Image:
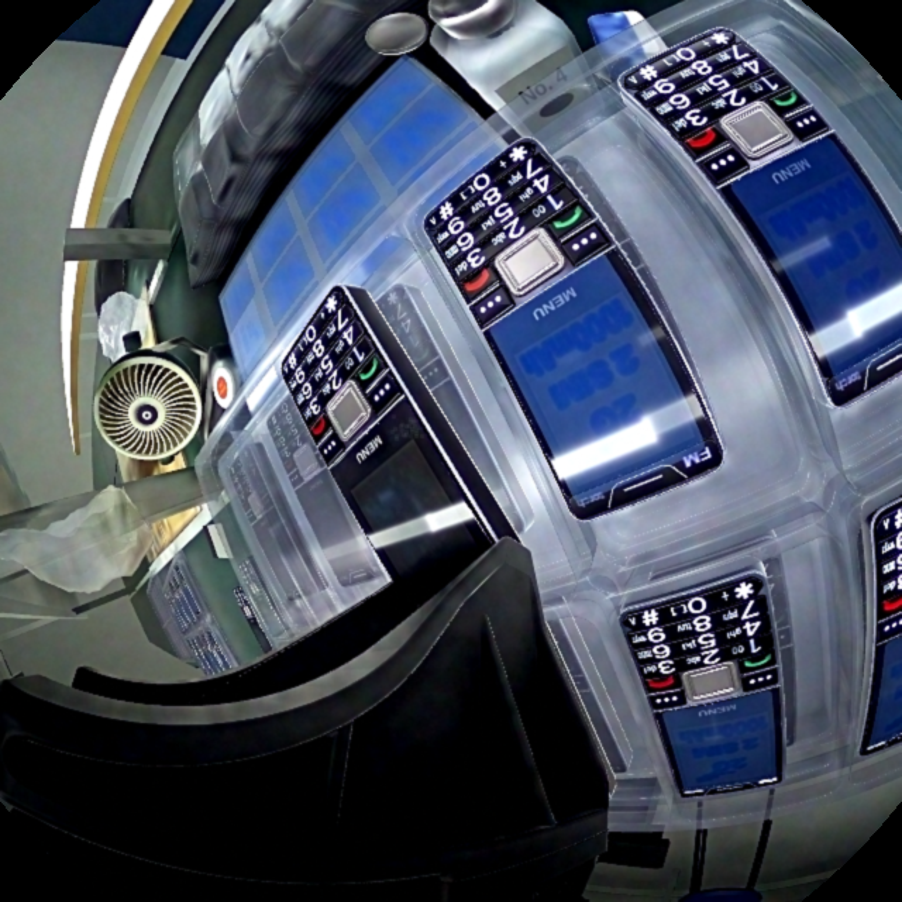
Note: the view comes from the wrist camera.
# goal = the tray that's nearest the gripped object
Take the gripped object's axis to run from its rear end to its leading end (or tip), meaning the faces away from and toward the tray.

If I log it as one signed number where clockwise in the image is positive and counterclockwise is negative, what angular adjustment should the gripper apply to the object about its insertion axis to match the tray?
6°
